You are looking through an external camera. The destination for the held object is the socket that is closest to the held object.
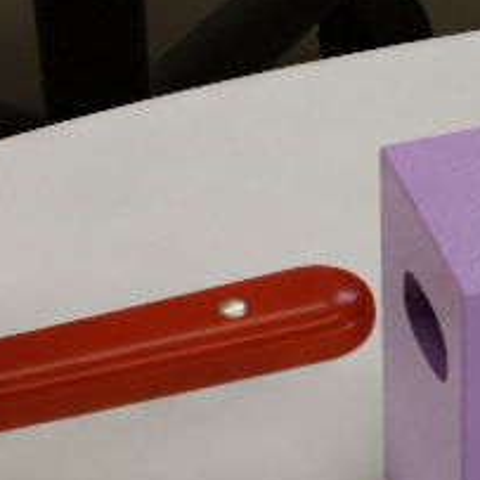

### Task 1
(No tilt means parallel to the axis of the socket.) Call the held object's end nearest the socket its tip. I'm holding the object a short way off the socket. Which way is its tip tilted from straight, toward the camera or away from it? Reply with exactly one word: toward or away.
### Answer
toward

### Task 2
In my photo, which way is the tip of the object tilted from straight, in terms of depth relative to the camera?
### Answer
Toward the camera

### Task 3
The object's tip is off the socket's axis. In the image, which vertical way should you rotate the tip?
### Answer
Down

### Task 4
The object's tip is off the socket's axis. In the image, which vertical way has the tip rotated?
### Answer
Up

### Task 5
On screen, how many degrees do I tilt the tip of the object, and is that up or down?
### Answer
3°, down

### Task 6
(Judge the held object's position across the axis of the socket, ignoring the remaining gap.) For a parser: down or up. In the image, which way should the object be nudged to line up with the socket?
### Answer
down

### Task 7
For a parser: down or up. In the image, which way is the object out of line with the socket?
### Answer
up

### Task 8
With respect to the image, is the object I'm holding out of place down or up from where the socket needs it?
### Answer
up

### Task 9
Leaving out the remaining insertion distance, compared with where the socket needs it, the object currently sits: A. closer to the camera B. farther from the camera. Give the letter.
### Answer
A

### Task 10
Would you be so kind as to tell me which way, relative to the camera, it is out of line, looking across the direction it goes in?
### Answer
Toward the camera

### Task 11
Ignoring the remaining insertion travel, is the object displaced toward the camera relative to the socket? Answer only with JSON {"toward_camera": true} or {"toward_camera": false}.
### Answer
{"toward_camera": true}
